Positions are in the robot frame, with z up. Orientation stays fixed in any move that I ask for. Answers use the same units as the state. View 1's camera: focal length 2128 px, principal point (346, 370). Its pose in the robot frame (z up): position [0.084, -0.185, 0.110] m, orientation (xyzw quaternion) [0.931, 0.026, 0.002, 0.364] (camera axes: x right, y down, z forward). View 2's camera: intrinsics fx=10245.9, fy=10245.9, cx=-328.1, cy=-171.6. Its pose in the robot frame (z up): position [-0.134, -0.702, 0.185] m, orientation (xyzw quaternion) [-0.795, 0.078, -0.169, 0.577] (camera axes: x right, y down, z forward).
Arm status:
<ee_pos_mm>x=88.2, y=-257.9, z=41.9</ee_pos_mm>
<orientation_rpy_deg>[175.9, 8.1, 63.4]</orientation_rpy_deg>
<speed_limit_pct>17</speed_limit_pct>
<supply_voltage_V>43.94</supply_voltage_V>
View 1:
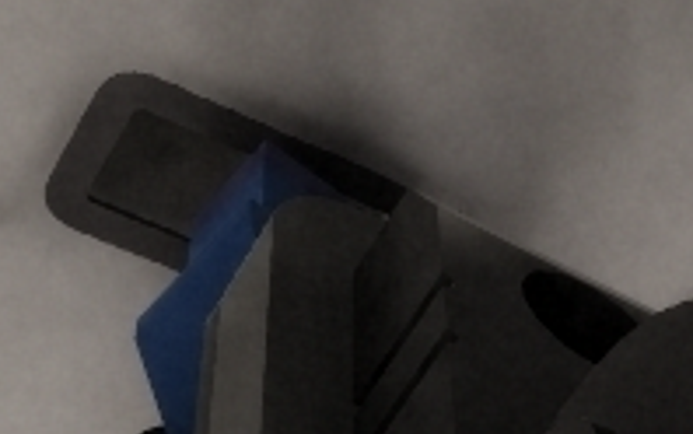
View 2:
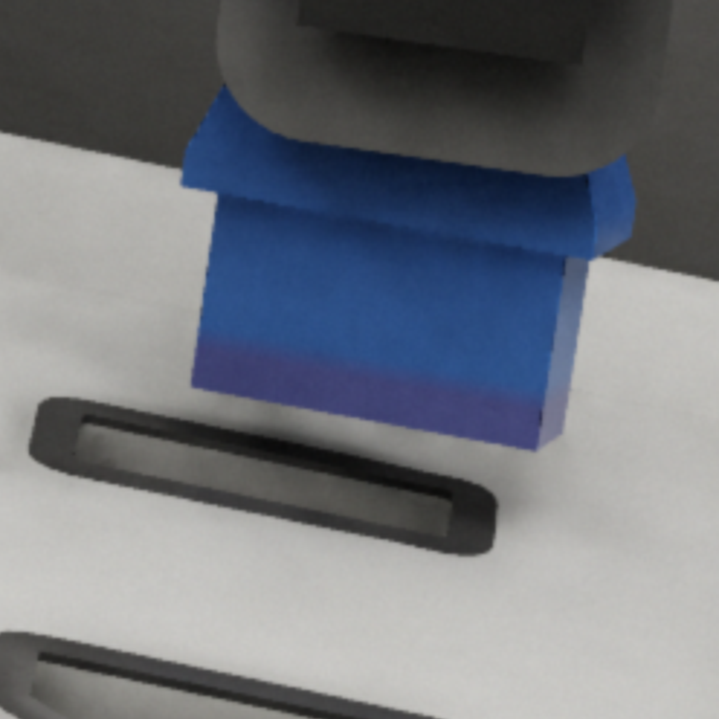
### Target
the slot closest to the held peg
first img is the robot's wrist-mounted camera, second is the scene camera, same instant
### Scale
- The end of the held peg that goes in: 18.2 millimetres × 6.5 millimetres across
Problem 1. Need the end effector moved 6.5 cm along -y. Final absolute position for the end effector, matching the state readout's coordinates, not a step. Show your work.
Now at x=88.2, y=-257.9, z=41.9
Move by x=0.0, y=-65.0, z=0.0
x: 88.2 + 0.0 = 88.2
y: -257.9 - 65.0 = -322.9
z: 41.9 + 0.0 = 41.9
So: x=88.2, y=-322.9, z=41.9
